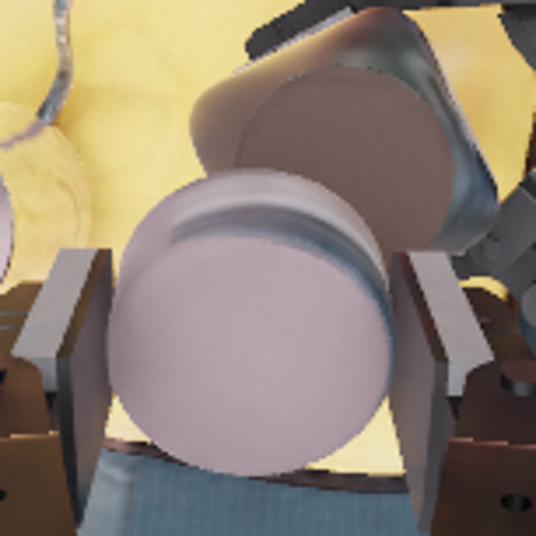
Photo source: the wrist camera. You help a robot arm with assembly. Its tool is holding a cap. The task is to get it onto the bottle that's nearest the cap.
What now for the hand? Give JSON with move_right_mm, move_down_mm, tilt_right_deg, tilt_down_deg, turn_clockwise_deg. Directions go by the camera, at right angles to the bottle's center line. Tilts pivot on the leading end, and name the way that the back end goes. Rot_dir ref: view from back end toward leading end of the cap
{"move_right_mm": 13.1, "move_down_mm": -15.7, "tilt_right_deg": -5, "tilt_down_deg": -20, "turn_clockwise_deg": 0}
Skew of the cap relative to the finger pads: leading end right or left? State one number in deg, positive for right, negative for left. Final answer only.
0
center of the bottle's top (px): (343, 181)
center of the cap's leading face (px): (251, 291)
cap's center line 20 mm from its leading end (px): (251, 365)
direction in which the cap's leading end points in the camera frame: [0.05, -0.40, 0.91]
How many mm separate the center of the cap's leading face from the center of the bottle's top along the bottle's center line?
Can't tell exactly when looking along the axis: probably 0 to 17 mm. A side view would help.
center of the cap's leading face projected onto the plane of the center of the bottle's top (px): (256, 283)
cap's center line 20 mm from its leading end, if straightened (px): (237, 314)
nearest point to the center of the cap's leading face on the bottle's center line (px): (342, 184)
